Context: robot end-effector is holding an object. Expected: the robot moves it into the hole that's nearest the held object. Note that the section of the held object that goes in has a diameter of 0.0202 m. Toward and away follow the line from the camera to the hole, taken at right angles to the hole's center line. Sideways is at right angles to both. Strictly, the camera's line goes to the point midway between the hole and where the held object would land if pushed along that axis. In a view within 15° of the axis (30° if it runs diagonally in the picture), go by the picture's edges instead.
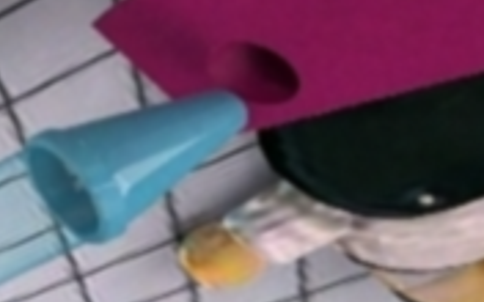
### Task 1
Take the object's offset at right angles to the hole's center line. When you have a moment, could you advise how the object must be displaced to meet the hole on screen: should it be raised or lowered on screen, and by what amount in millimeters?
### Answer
Raised, 2.9 mm

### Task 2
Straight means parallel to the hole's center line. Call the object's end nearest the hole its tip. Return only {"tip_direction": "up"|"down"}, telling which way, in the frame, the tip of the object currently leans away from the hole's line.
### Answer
{"tip_direction": "down"}

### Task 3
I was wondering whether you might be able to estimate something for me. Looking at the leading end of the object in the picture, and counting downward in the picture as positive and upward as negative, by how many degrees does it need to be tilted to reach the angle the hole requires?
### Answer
-14°
